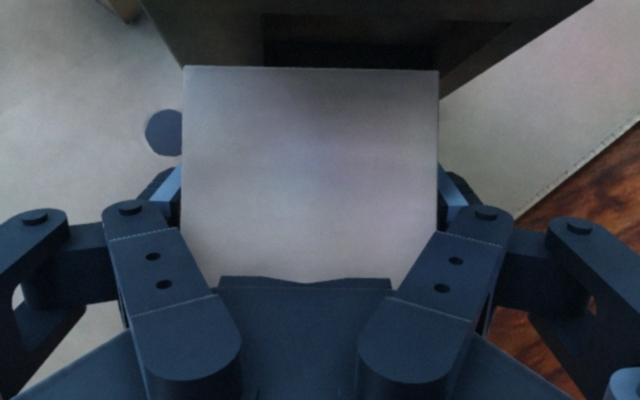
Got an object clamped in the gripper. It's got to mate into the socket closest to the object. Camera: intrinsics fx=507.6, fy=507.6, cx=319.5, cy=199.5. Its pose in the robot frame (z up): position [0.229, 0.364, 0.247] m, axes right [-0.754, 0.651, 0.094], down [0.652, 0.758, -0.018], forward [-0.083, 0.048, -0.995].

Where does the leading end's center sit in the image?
[312, 94]
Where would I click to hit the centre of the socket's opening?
[365, 57]
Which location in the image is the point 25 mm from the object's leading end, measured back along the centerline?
[311, 181]
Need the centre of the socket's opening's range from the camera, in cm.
15.3 cm
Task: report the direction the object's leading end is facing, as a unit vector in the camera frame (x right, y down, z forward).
[0.02, -1.00, 0.00]
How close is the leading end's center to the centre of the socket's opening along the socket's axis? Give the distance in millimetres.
11.1 mm
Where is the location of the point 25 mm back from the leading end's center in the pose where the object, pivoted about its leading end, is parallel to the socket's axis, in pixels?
[312, 181]
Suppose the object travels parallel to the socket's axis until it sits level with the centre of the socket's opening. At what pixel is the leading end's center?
[313, 56]
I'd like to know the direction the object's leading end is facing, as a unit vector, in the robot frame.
[-0.67, -0.75, 0.02]
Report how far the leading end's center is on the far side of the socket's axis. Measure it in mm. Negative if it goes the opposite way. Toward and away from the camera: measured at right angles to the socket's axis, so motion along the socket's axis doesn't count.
-1.3
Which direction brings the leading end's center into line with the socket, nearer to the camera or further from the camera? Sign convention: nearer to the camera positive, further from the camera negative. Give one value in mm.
-1.3
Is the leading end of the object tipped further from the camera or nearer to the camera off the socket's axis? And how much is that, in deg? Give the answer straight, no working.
Nearer, 1°
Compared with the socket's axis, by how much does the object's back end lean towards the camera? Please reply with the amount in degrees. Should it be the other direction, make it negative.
-1
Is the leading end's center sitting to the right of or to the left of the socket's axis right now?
Left
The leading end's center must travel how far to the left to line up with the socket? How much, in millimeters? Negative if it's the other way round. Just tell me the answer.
-15.3
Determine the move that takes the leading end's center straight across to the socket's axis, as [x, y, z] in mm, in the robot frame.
[-11.6, 10.0, 0.8]
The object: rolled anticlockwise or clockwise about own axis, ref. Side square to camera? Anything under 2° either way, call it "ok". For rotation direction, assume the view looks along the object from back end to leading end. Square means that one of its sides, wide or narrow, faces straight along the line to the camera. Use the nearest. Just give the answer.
ok
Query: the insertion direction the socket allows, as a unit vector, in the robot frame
[-0.65, -0.76, 0.00]
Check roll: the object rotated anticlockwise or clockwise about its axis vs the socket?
Anticlockwise
